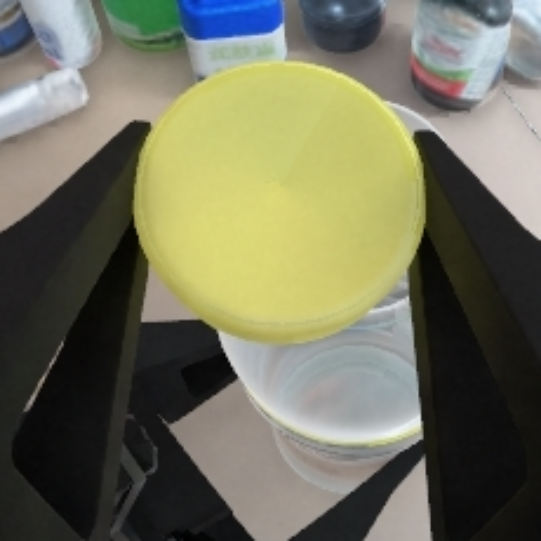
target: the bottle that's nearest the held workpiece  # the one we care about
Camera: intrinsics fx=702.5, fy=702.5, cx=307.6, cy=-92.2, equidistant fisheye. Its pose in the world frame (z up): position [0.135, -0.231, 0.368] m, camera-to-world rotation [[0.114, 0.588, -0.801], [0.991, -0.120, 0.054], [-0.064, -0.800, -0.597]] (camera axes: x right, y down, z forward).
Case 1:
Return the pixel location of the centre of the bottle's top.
[356, 174]

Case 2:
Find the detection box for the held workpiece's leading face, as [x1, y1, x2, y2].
[149, 102, 408, 345]

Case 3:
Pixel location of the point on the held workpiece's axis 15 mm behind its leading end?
[279, 192]

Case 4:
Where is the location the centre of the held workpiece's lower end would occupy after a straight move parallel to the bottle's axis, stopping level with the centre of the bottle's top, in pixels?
[285, 247]

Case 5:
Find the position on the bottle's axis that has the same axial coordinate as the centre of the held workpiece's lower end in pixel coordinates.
[356, 141]

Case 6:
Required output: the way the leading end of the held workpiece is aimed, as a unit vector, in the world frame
[-0.25, -0.08, -0.97]

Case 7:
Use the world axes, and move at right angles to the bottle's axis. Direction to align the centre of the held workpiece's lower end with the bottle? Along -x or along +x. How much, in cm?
-x, 1.31 cm

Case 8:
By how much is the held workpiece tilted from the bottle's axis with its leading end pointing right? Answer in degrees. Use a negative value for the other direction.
-5

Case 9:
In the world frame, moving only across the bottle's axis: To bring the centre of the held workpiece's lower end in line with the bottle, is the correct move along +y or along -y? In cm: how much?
+y, 1.45 cm

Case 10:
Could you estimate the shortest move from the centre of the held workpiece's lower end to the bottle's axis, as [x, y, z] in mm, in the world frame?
[-13.1, 14.5, 0.0]

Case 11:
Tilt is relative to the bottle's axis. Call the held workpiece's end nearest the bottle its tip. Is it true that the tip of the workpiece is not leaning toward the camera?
Yes

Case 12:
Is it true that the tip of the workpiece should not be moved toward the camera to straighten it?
No

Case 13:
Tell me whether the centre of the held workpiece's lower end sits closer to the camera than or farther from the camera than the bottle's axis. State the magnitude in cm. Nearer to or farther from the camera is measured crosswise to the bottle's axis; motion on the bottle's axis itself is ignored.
Closer, 1.37 cm

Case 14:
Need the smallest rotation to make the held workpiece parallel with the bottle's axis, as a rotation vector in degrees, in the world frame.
[4, -14, 0]
